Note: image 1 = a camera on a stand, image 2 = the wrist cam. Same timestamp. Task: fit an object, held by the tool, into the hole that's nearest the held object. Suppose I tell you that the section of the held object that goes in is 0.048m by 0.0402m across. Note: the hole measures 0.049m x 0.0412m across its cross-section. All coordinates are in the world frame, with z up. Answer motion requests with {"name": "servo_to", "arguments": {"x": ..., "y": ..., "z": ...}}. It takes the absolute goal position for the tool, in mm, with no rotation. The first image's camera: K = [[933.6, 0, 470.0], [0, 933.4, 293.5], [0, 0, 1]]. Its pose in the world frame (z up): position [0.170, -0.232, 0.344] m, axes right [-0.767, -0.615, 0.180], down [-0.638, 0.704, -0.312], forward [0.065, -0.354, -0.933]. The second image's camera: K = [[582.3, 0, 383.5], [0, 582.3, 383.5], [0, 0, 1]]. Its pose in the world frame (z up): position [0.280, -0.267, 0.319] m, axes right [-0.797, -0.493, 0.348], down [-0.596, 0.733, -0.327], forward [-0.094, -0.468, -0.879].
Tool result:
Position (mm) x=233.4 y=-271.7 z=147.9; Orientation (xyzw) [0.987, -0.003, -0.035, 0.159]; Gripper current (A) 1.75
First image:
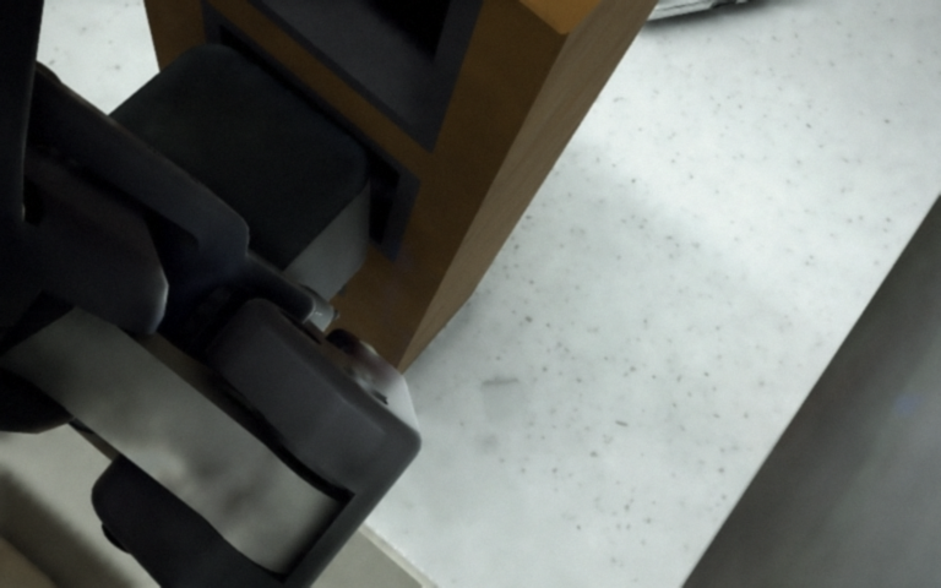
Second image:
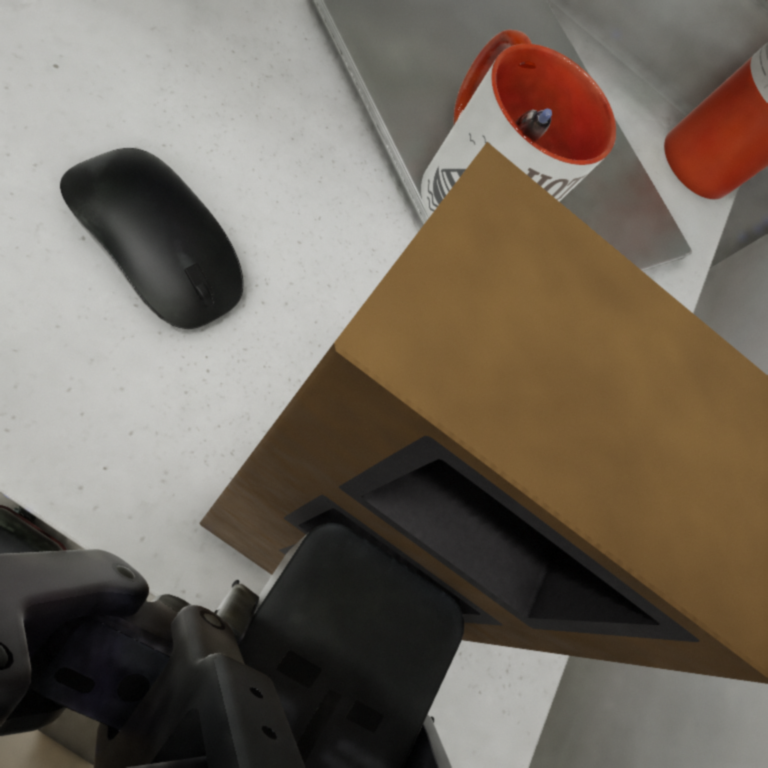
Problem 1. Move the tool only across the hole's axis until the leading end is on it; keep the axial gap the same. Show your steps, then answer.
Now at x=233.4 y=-271.7 z=147.9
Move by x=-0.1 y=0.0 z=-0.4
x: 233.4 - 0.1 = 233.3
y: -271.7 + 0.0 = -271.7
z: 147.9 - 0.4 = 147.5
=> {"name": "servo_to", "arguments": {"x": 233.3, "y": -271.7, "z": 147.5}}

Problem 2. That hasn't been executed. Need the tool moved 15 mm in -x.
{"name": "servo_to", "arguments": {"x": 218.4, "y": -271.7, "z": 147.9}}
